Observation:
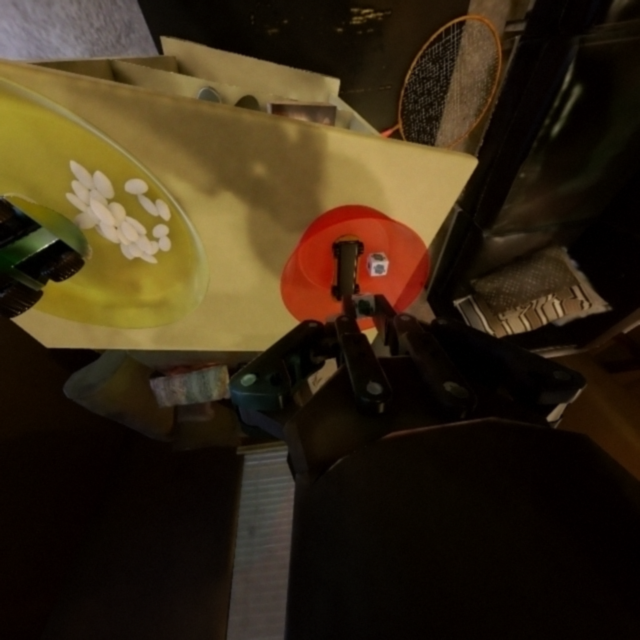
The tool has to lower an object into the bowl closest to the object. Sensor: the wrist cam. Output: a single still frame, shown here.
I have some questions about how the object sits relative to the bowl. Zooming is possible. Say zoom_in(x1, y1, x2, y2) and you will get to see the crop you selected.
zoom_in(260, 120, 520, 380)
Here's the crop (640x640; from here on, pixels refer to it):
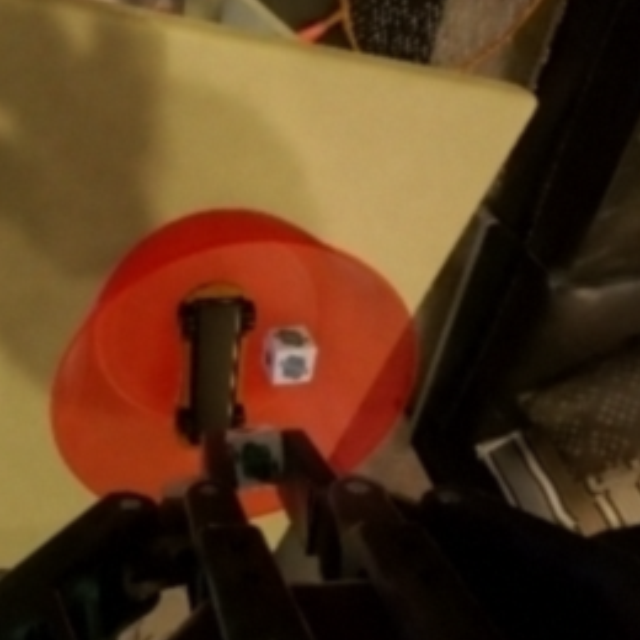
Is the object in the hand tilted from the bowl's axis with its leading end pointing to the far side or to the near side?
Far side
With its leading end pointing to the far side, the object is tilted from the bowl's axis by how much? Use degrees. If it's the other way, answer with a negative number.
36
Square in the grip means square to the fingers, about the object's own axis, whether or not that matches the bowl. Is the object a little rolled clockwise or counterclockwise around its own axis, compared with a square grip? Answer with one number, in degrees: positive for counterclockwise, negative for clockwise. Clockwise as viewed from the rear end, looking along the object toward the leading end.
9
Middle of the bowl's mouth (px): (232, 415)
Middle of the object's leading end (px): (245, 452)
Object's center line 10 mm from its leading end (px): (251, 458)
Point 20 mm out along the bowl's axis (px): (245, 458)
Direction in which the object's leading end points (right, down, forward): [-0.01, -0.23, 0.97]
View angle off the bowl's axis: 44°
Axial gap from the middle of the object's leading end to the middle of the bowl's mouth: 17.3 mm
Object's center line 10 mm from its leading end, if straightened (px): (252, 476)
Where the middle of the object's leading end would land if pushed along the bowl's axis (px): (234, 415)
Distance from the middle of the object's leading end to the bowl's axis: 0.7 mm
